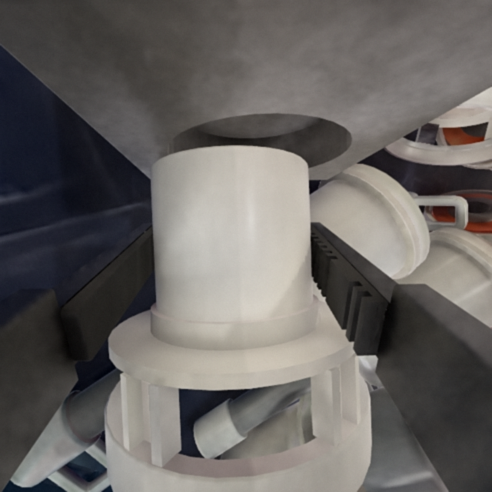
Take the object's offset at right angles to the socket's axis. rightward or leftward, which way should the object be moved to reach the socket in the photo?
rightward
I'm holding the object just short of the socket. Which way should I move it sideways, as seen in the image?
Right.
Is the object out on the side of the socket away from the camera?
Yes
